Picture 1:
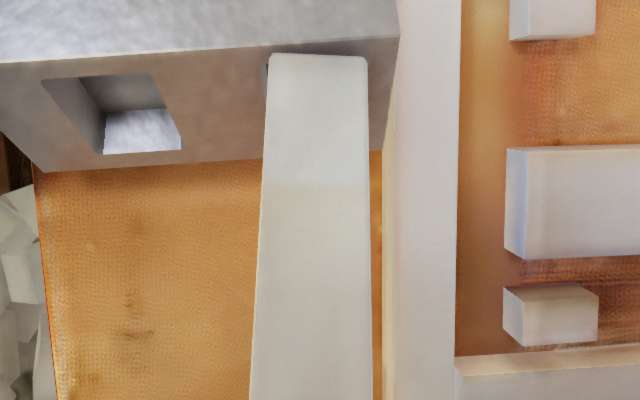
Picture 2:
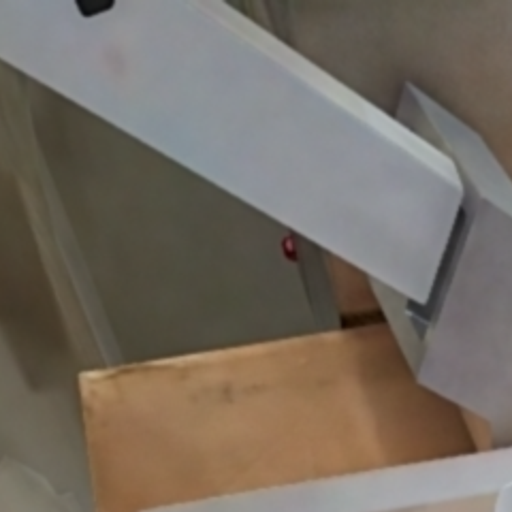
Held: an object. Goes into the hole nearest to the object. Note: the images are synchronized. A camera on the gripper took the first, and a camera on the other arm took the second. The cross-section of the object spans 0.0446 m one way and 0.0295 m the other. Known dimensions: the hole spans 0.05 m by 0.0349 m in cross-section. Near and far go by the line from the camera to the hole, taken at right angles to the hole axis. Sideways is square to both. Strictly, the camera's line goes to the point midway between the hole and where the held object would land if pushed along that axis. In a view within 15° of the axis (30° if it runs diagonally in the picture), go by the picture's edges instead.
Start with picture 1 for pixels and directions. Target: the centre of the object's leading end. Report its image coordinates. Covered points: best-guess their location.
[315, 92]

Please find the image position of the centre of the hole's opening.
[316, 105]

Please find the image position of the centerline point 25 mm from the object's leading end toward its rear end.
[313, 160]

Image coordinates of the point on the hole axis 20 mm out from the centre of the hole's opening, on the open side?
[320, 155]

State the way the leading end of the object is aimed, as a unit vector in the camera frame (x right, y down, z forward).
[0.02, -0.93, 0.38]

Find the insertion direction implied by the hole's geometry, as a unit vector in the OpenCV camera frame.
[-0.06, -0.91, 0.40]

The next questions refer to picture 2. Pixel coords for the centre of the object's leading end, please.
[439, 236]

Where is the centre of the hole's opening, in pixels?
[434, 265]

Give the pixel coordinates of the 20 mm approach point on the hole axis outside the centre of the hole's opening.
[394, 241]

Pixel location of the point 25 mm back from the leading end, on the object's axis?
[387, 203]

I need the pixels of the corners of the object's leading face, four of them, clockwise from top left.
[454, 161], [465, 191], [425, 307], [416, 276]

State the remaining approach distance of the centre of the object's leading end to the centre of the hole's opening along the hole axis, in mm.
1.7 mm

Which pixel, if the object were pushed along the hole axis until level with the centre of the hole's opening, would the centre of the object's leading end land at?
[443, 238]

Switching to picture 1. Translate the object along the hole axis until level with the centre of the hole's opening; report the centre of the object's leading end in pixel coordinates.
[315, 88]

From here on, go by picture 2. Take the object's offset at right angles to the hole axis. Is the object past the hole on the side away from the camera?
No

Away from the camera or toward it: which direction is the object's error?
Toward the camera.

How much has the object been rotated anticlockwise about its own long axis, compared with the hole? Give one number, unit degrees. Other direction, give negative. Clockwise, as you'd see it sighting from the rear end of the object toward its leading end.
-5

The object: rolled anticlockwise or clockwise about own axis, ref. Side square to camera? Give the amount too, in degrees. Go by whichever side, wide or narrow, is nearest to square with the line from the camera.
15° clockwise

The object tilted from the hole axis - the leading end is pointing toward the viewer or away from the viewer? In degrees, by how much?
5° toward

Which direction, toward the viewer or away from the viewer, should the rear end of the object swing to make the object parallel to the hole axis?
Toward

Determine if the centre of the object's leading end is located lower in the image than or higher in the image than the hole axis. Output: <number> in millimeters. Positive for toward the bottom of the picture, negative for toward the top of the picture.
-10.2

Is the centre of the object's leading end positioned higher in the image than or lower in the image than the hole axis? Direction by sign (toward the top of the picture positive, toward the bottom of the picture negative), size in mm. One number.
10.2

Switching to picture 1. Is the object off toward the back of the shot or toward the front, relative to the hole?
Toward the front

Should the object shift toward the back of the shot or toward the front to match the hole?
Toward the back
